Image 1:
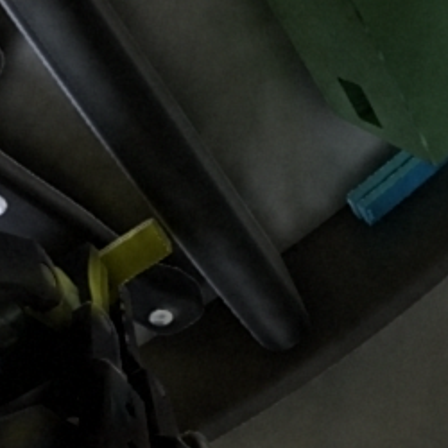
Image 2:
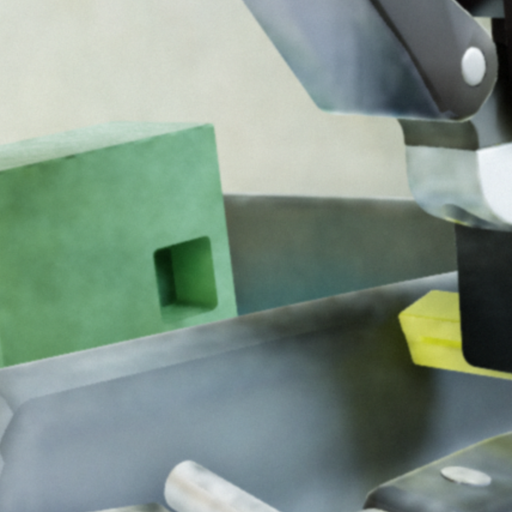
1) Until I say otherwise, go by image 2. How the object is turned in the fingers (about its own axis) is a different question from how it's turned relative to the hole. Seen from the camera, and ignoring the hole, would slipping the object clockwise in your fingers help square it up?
Yes
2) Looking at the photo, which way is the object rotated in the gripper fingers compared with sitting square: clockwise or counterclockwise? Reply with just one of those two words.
counterclockwise
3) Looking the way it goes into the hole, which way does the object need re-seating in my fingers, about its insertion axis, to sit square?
Clockwise
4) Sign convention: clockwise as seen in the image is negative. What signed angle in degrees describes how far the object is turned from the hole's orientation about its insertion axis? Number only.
14.0
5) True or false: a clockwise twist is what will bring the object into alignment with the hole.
True
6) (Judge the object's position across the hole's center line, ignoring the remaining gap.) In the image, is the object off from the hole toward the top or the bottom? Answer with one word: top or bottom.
bottom
